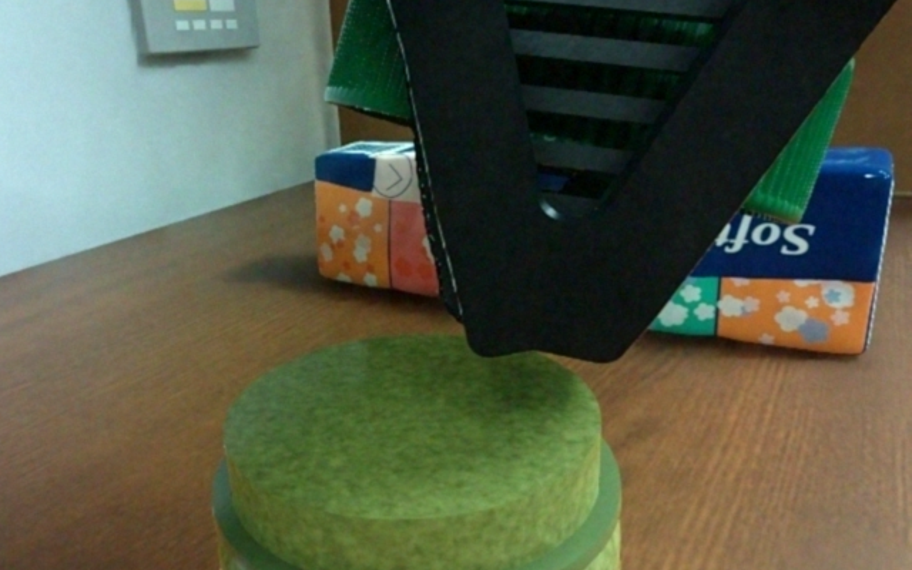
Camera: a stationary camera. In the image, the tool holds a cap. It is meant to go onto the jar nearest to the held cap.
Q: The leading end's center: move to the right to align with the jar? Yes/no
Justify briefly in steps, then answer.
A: Leading end at [544, 160], jar at [407, 402]
Gap along the axis ≈ 36.9 mm
Pushed straight on, it lands at [542, 389]
Its miss has a component of 135.5 px to the right
Scale that way ≈ 6.3 px/mm
Offset = 135.5 / 6.3 = 21.5 mm
Answer: no

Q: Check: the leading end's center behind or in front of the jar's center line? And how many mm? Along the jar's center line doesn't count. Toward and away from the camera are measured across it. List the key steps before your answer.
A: Leading end at [544, 160], jar at [407, 402]
Gap along the axis ≈ 36.9 mm
Pushed straight on, it lands at [542, 389]
Its miss has a component of 12.5 px away from the viewer
Scale that way ≈ 2.96 px/mm
Offset = 12.5 / 2.96 = 4.2 mm
Answer: behind, 4.2 mm

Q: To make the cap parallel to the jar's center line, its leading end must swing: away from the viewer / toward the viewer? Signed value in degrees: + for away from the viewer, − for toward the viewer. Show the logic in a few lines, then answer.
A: If it were straight, the cap would be seen about 81° from end-on
It's seen about 91° from end-on
Its upper end leans 91 - 81 = 10° away from the viewer, so its leading end points toward the viewer
Answer: 10

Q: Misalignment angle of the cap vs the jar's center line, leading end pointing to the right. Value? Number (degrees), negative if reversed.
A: -18
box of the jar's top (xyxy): [223, 330, 601, 520]
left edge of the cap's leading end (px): [327, 103]
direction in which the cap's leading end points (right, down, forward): [-0.25, 0.95, 0.20]
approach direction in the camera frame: [0.07, 0.95, 0.32]
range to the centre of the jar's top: 11.5 cm
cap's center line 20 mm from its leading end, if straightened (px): [546, 13]
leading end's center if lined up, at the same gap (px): [394, 173]
